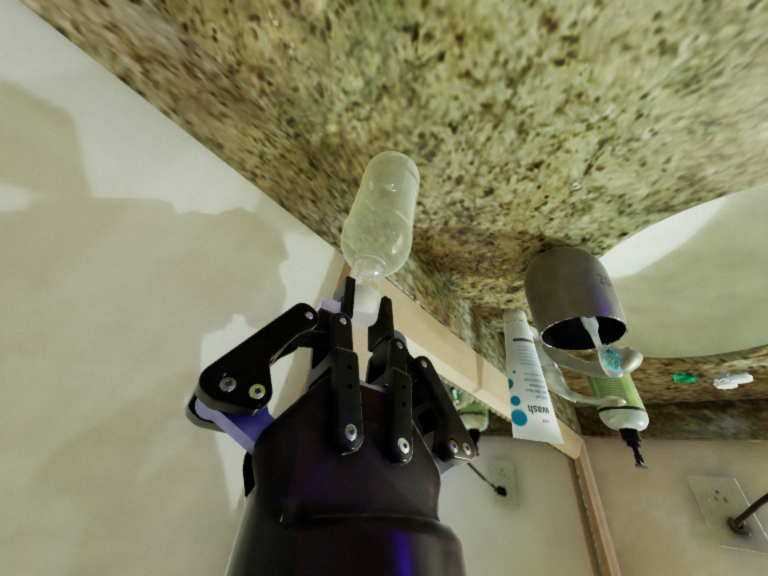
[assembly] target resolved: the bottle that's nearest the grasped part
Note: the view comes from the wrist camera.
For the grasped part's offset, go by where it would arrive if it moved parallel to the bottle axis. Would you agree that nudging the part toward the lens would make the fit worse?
No

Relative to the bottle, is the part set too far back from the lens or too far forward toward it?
Too far back from the lens, 3.3 mm.

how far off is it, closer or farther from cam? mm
farther, 3.3 mm
